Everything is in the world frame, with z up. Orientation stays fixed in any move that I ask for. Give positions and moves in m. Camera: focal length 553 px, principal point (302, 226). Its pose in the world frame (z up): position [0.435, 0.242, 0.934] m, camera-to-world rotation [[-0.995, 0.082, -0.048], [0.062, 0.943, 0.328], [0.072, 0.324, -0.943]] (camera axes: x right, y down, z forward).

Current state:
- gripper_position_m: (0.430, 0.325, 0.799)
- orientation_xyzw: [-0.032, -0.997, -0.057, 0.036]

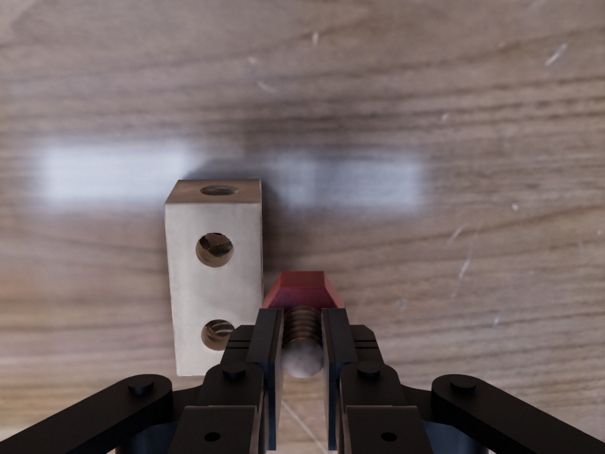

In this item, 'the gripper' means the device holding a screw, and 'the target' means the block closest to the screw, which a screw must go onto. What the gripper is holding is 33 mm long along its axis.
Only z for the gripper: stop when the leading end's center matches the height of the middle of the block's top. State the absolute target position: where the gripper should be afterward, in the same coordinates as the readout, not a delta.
(0.430, 0.325, 0.797)
